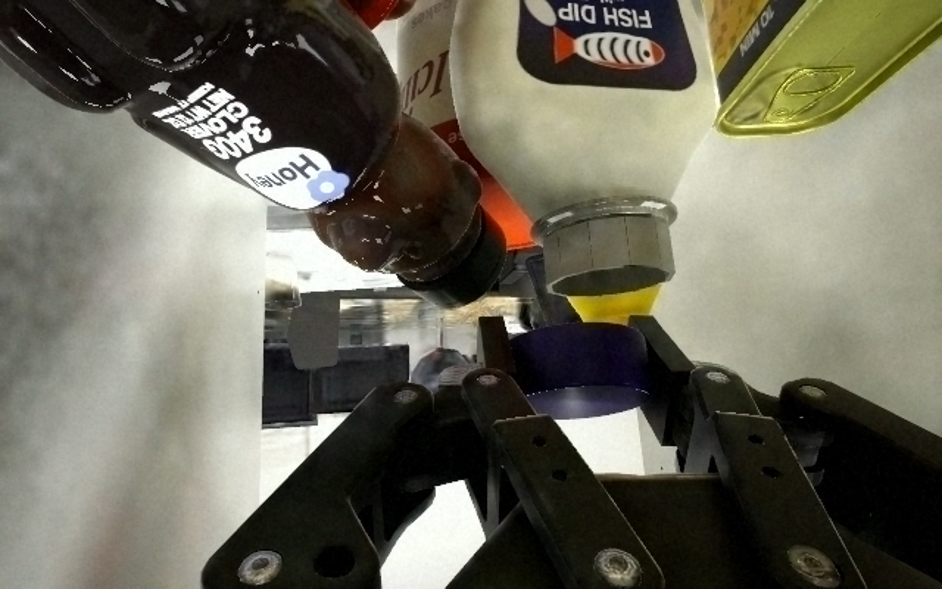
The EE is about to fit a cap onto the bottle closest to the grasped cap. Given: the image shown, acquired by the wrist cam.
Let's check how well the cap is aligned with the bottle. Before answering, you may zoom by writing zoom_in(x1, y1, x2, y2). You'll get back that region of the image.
zoom_in(390, 190, 780, 580)
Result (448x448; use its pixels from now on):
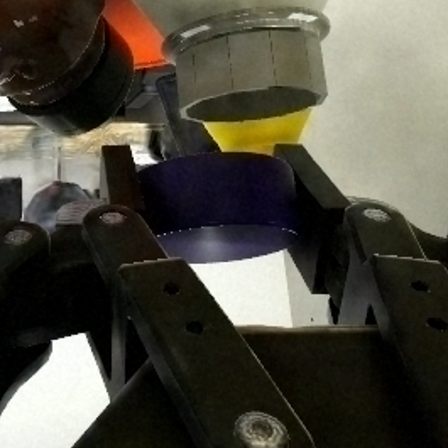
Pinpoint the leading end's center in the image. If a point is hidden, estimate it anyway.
(207, 179)
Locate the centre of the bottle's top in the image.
(251, 107)
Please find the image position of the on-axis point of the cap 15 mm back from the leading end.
(213, 238)
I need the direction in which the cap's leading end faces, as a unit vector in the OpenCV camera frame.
[-0.02, -0.91, 0.42]
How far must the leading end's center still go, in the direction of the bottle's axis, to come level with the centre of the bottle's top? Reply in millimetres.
16.1 mm
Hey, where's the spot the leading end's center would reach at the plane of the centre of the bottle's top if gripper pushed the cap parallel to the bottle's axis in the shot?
(201, 117)
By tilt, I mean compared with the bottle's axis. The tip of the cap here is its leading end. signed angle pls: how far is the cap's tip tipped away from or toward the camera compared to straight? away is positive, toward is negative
+12°
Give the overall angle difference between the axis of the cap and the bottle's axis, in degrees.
12 degrees
